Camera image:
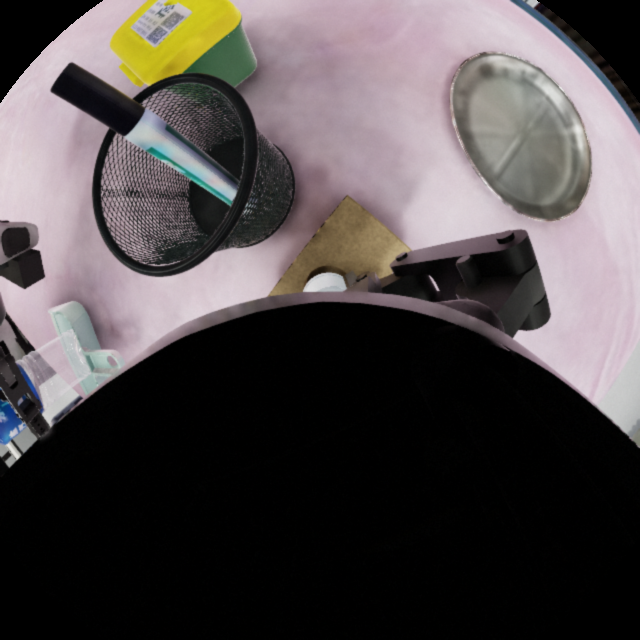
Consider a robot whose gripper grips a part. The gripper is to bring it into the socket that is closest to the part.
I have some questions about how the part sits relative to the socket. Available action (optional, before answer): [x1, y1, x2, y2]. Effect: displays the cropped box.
[260, 240, 370, 350]
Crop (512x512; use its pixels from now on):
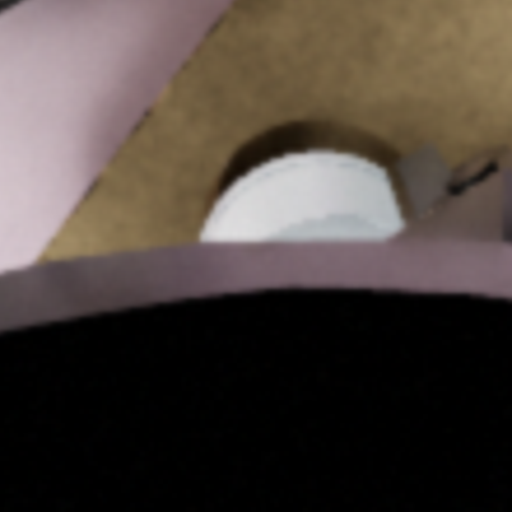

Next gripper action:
Tilt the part's rear end 14° left and 6° to the near side, pivoting on its leading end. Shift the part 0.7 mm left and 2.1 mm to the near side. Then guide it straight in.
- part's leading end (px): (314, 260)
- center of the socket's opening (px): (317, 234)
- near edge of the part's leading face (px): (351, 155)
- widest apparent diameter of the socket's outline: 232 px
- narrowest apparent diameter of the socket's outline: 222 px
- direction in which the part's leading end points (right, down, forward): [-0.09, -0.51, 0.86]
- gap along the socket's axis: 4.9 mm
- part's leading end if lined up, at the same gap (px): (314, 244)
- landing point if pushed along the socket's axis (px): (317, 250)
